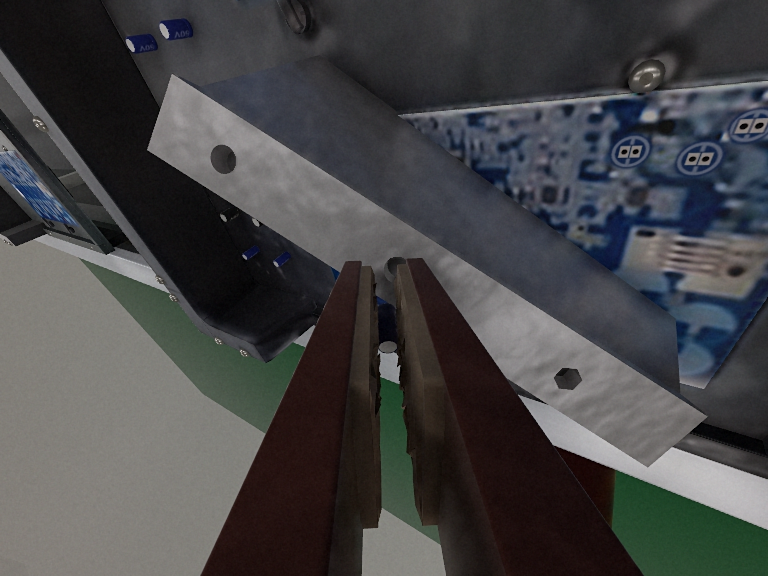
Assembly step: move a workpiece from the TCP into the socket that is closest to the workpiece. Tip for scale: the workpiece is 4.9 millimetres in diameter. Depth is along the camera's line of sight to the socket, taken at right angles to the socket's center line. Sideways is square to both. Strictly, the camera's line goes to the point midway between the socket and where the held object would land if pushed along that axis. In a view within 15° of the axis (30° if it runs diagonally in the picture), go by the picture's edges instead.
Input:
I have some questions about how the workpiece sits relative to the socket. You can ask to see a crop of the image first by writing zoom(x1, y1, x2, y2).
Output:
zoom(330, 240, 460, 370)
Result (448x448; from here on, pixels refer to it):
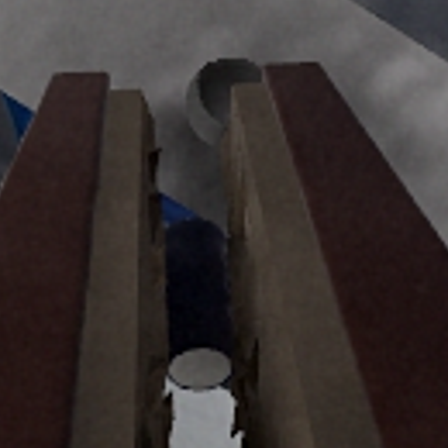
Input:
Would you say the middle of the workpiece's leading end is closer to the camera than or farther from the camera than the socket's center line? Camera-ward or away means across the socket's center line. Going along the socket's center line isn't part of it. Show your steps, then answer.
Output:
Leading end at (192, 239), socket at (232, 104)
Gap along the axis ≈ 5.9 mm
Pushed straight in, it lands at (203, 213)
Its miss has a component of 110.3 px farther from the camera
Scale that way ≈ 13.62 px/mm
Offset = 110.3 / 13.62 = 8.1 mm
=> Farther
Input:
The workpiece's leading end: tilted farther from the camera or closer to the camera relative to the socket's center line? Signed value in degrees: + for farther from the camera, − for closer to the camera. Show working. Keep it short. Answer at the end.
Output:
Leading end at (192, 239)
10 mm back along its center line: (199, 357)
If it were straight, that would be at (168, 294)
The difference has a component of 51.8 px farther from the camera
At about 15.58 px/mm, that's 51.8 / 15.58 = 3.3 mm
Its rear end leans asin(3.3 / 10) = 19° that way, so its leading end points closer to the camera
=> -19
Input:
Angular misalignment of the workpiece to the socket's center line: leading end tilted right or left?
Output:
Left
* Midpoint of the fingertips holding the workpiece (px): (192, 246)
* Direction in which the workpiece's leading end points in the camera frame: [-0.04, -0.65, 0.75]
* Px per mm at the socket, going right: 14.4
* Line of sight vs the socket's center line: 13 degrees
